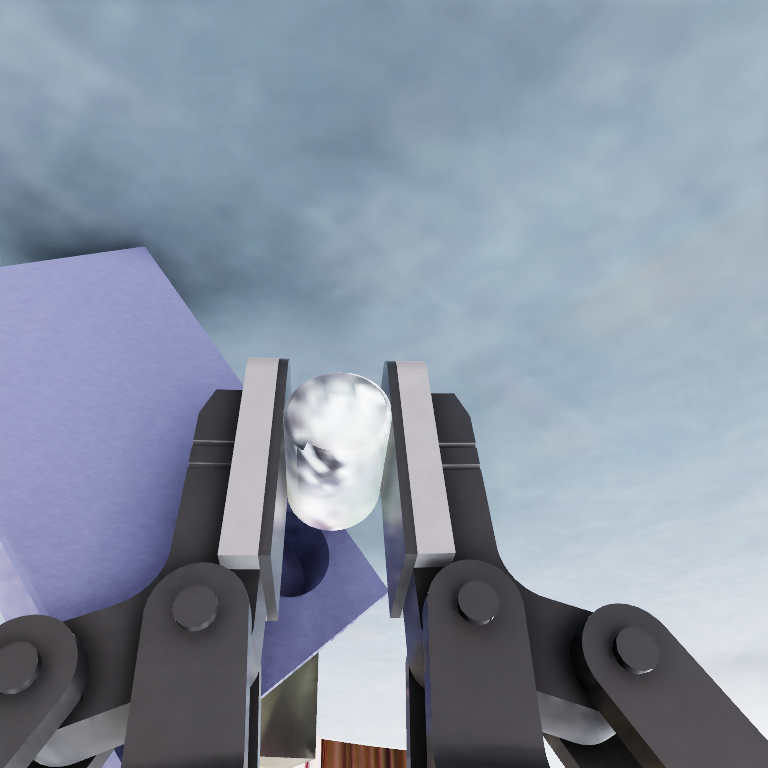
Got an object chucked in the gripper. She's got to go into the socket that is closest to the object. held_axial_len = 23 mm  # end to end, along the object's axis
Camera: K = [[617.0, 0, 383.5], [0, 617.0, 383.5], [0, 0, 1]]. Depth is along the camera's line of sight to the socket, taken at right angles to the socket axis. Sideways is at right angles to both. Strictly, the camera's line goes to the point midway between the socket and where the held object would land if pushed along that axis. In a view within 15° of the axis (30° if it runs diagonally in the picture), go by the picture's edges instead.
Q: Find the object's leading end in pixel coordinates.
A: (334, 489)
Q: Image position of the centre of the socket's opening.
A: (287, 552)
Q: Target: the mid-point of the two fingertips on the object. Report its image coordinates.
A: (336, 424)
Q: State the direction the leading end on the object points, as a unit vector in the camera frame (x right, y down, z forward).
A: [-0.10, 0.65, 0.75]
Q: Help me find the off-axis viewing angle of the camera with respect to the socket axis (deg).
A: 31.0 degrees
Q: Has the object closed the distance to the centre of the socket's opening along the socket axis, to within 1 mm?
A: No
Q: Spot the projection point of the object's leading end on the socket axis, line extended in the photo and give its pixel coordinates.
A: (333, 503)
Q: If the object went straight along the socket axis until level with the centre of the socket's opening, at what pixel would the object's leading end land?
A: (288, 539)
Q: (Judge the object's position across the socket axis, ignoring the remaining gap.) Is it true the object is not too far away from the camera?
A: No
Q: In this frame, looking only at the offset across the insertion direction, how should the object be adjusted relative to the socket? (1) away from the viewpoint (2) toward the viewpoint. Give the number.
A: 2
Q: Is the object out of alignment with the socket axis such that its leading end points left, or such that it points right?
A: Right
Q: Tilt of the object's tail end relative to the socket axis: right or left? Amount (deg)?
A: Left, 18.9 degrees
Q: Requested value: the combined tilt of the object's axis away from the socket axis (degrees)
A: 22.8 degrees
